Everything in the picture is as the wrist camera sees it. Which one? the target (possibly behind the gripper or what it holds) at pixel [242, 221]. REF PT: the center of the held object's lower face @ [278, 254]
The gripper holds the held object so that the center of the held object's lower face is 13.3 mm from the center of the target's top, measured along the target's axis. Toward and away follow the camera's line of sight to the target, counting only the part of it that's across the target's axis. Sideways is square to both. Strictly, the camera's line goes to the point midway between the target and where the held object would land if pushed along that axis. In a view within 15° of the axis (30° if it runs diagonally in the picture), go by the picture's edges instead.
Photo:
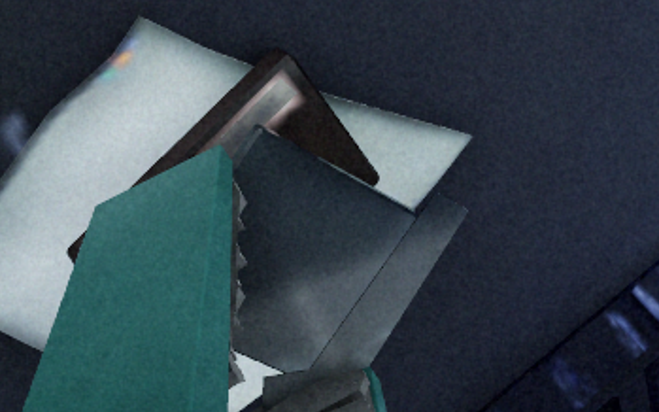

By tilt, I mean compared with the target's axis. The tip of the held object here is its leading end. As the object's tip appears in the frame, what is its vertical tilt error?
Tip tilted up
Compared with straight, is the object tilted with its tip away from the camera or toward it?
It's tilted with its tip away from the camera.
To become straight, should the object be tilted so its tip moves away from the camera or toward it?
It should be tilted so its tip moves toward the camera.
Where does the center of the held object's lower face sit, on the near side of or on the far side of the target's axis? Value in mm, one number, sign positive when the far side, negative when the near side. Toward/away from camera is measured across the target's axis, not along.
-0.6
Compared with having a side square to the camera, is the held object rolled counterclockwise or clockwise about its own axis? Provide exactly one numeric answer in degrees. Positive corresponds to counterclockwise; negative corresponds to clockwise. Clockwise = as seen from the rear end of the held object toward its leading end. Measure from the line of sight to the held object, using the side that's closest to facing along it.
30
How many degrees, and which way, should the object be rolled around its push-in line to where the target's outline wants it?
19° clockwise.
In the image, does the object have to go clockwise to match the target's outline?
Yes.
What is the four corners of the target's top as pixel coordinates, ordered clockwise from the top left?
[72, 269], [292, 52], [385, 180], [197, 372]
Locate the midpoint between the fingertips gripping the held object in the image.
[244, 301]
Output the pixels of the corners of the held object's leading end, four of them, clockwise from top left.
[255, 120], [415, 209], [298, 372], [135, 301]
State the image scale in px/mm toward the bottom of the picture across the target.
5.3
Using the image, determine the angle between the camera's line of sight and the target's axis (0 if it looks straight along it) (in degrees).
42°
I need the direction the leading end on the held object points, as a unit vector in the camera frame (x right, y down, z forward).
[-0.20, -0.32, 0.93]
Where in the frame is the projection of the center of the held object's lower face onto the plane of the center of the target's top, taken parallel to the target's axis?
[241, 218]
